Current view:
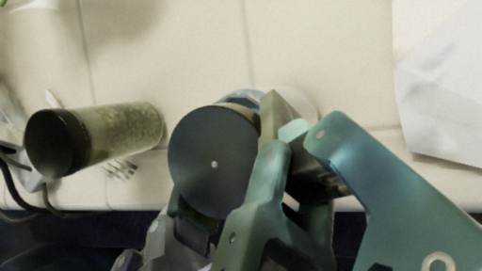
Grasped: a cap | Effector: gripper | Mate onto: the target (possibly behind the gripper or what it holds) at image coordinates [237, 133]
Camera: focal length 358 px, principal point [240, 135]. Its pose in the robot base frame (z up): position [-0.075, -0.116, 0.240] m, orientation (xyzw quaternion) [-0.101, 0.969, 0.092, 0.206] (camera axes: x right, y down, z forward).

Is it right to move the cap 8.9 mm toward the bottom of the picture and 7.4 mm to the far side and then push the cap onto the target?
No. That move goes the wrong way. Shift the cap 8.9 mm toward the top of the picture and 7.4 mm to the far side. Then push it straight on.
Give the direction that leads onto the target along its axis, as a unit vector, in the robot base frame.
[0.00, 0.00, -1.00]
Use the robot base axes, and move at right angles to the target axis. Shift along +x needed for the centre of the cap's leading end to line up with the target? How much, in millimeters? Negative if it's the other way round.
11.0
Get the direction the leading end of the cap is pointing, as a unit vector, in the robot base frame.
[0.00, -0.04, -1.00]
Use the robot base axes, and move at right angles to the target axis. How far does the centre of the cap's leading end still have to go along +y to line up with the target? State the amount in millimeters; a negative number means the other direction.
-3.6
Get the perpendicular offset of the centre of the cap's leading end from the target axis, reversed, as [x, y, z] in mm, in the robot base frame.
[11.0, -3.6, 0.0]
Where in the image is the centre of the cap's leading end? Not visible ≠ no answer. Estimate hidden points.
[229, 157]
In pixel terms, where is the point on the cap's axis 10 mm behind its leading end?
[217, 163]
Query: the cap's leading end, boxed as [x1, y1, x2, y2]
[183, 102, 281, 209]
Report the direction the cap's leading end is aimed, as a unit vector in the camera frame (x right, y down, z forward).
[0.42, -0.17, 0.89]
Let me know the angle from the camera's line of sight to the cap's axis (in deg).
30°
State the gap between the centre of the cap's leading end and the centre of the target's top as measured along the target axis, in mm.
28.6 mm
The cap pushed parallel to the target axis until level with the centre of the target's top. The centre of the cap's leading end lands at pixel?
[256, 145]
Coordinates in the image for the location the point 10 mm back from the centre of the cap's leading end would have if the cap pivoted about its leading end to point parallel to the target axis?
[217, 162]
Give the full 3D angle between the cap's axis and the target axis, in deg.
2°
